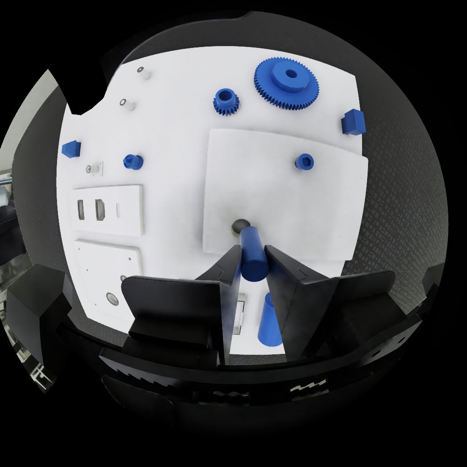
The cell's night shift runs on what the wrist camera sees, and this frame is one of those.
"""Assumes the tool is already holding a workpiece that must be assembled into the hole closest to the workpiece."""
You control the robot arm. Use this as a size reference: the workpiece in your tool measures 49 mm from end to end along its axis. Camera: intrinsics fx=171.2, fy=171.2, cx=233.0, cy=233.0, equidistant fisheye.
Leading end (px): (249, 235)
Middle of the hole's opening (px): (241, 228)
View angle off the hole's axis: 14°
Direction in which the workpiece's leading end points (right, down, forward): [0.02, -0.41, 0.91]
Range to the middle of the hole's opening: 14.1 cm
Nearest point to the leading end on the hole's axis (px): (241, 230)
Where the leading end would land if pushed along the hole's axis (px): (249, 233)
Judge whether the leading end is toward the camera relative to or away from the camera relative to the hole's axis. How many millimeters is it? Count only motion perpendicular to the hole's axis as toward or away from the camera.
Away, 5.1 mm
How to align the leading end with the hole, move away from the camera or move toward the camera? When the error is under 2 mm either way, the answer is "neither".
Toward
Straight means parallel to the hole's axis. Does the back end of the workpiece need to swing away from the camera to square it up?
No
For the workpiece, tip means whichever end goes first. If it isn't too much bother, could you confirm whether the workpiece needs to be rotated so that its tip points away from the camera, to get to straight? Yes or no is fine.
Yes
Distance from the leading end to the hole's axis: 7.6 mm
